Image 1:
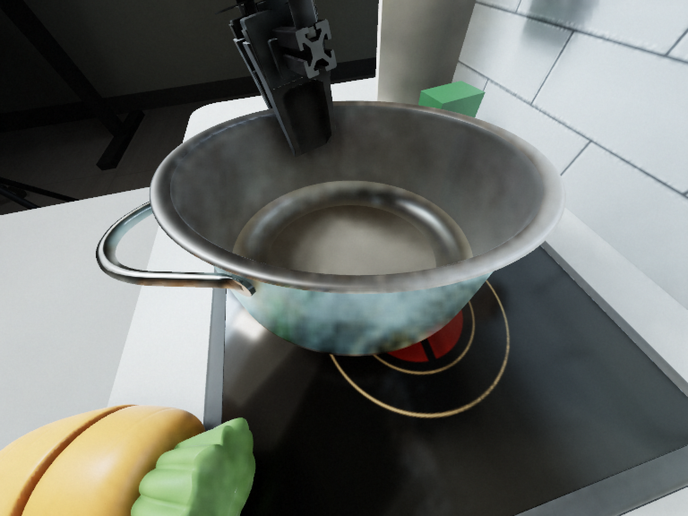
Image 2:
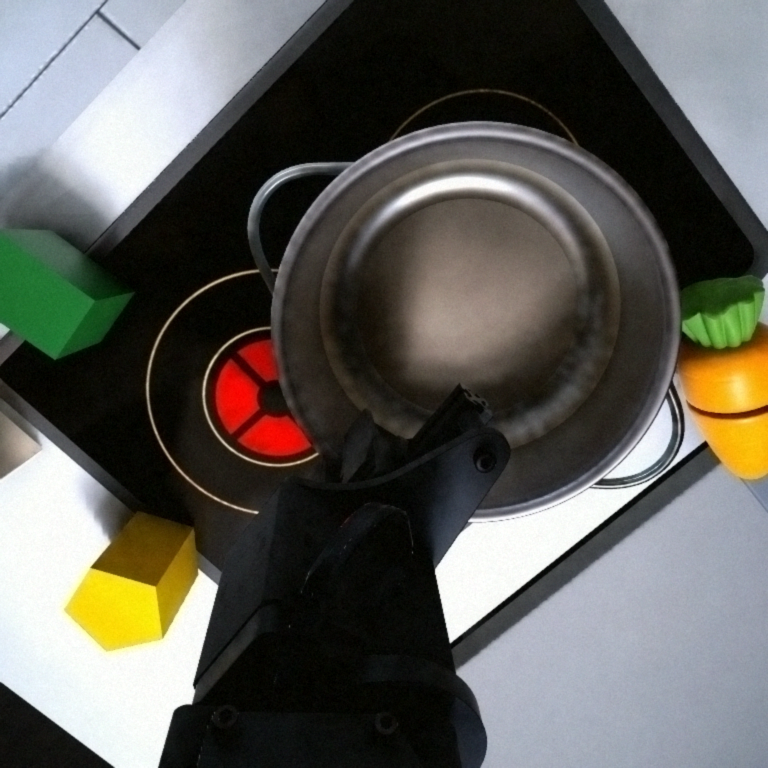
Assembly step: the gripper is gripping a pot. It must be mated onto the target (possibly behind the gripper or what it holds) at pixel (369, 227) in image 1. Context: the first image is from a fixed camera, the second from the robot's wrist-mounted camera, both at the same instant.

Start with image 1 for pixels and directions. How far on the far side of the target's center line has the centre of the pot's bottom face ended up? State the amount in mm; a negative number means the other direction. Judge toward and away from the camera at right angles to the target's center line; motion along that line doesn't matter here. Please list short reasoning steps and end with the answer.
Leading end at (350, 252), target at (369, 227)
Gap along the axis ≈ 15.6 mm
Pushed straight on, it lands at (351, 268)
Its miss has a component of 40.6 px toward the camera
Scale that way ≈ 1.32 px/mm
Offset = 40.6 / 1.32 = 30.8 mm
=> -30.8

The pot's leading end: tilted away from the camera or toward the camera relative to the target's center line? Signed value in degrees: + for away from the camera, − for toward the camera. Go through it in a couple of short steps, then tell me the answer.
If it were straight, the pot would be seen about 36° from end-on
It's seen about 45° from end-on
Its rear end leans 45 - 36 = 9° away from the camera, so its leading end points toward the camera
=> -9

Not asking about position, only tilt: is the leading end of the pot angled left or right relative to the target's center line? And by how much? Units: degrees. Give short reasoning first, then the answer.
Leading end at (350, 252)
50 mm back along its center line: (352, 152)
If it were straight, that would be at (347, 164)
The difference has a component of 4.3 px right
At about 2.92 px/mm, that's 4.3 / 2.92 = 1.5 mm
Its rear end leans asin(1.5 / 50) = 2° that way, so its leading end points left
=> Left, 2°
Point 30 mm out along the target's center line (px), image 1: (372, 190)
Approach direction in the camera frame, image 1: [0.05, 0.56, 0.83]
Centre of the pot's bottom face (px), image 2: (464, 312)
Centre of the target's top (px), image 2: (379, 315)
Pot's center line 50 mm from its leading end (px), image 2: (467, 339)
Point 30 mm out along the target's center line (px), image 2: (382, 326)
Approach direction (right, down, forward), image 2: [-0.04, -0.24, 0.97]
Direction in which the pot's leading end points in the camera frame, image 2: [0.12, -0.28, 0.95]
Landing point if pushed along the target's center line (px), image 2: (458, 308)
